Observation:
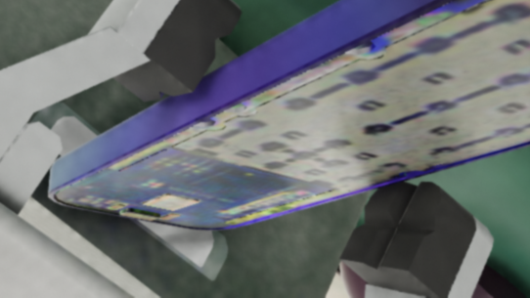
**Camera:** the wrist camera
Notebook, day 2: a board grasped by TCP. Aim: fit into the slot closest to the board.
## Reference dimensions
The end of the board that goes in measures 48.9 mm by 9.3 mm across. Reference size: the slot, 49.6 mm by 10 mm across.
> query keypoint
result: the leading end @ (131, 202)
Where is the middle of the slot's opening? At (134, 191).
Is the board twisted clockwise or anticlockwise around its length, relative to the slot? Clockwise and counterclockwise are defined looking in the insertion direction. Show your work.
Across its leading end, its midline runs from (130, 219) to (132, 186)
Matched to the slot, that would run from (124, 215) to (138, 189)
So it's rolled about 27° anticlockwise
Final answer: Anticlockwise
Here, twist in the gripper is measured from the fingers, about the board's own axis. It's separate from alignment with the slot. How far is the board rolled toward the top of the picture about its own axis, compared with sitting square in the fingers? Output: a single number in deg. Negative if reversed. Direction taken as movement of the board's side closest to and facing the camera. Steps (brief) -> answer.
Across its leading end, its midline runs from (130, 219) to (132, 186)
Square in the fingers, that would run from (124, 216) to (138, 189)
So it's rolled about 25° toward the bottom of the picture
Final answer: -25
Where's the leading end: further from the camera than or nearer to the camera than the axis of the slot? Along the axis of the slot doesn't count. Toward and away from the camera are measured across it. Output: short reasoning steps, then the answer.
Leading end at (131, 202), slot at (134, 191)
Gap along the axis ≈ 2.1 mm
Pushed straight in, it lands at (127, 203)
Its miss has a component of 8.9 px nearer to the camera
Scale that way ≈ 3.8 px/mm
Offset = 8.9 / 3.8 = 2.3 mm
Final answer: Nearer
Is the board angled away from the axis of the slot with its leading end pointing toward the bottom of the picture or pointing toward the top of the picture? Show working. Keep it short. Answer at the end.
Leading end at (131, 202)
50 mm back along its center line: (278, 146)
If it were straight, that would be at (262, 175)
The difference has a component of 26.0 px toward the top of the picture
At about 5.76 px/mm, that's 26.0 / 5.76 = 4.5 mm
Its tail end leans asin(4.5 / 50) = 5° that way, so its leading end points toward the bottom of the picture
Final answer: Down
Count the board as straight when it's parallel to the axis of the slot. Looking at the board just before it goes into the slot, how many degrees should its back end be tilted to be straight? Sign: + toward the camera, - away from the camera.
+6°
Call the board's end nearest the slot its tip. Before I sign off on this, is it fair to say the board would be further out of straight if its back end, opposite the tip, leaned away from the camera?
Yes
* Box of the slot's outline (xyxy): [43, 116, 213, 263]
